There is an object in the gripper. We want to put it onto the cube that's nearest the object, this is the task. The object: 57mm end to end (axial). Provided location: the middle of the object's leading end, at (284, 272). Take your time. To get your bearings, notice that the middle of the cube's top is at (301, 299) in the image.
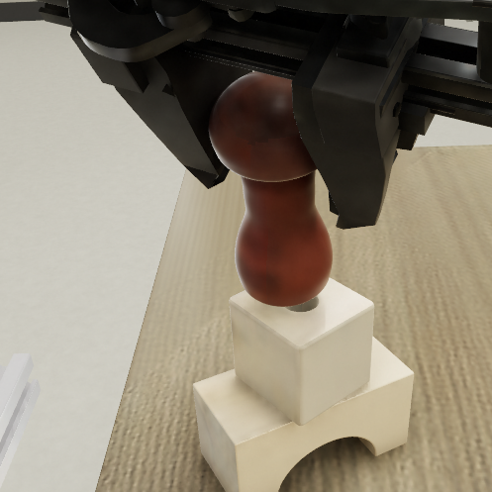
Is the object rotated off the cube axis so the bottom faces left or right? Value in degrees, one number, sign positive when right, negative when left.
1

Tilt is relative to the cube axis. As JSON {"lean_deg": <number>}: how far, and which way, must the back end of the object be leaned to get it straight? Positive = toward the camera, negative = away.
{"lean_deg": -17}

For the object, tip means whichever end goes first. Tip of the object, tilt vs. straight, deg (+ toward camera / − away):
-17°

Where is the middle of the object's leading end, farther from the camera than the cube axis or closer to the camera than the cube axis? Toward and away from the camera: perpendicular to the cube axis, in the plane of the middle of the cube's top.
closer

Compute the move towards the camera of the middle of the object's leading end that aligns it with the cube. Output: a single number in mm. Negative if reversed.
-3.5
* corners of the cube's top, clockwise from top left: (226, 296), (303, 260), (378, 302), (298, 346)
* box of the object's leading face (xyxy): [239, 239, 330, 308]
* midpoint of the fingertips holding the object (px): (296, 167)
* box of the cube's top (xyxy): [226, 260, 378, 346]
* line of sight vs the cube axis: 56°
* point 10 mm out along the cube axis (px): (300, 268)
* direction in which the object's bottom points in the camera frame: [0.08, 0.62, 0.78]

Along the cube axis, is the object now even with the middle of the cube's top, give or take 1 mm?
no
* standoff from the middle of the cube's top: 10.9 mm
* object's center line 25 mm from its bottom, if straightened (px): (282, 185)
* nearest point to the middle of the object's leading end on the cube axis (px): (300, 265)
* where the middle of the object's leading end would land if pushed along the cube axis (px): (285, 307)
